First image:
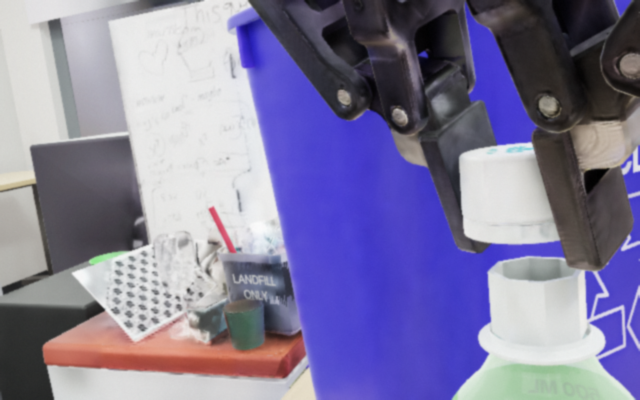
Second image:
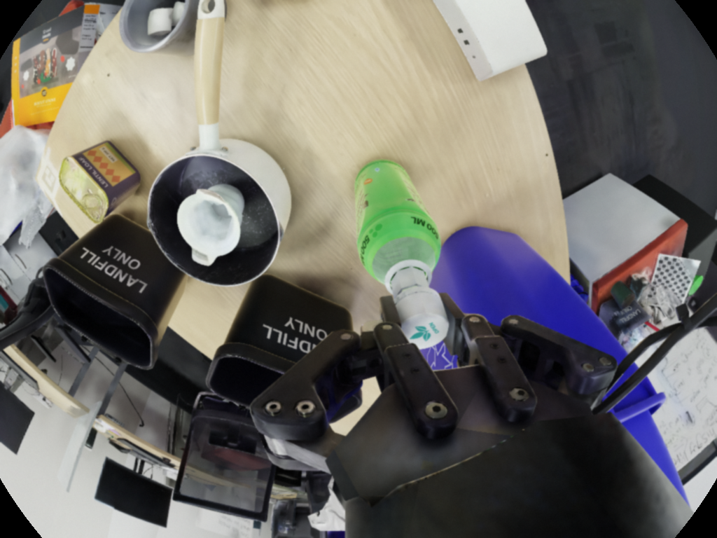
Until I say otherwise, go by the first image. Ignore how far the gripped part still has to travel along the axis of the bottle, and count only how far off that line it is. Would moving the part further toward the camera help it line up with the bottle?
No
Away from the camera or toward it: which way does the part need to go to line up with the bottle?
away
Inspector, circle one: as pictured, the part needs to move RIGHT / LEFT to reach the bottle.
Right
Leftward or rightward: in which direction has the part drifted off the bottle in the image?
Leftward
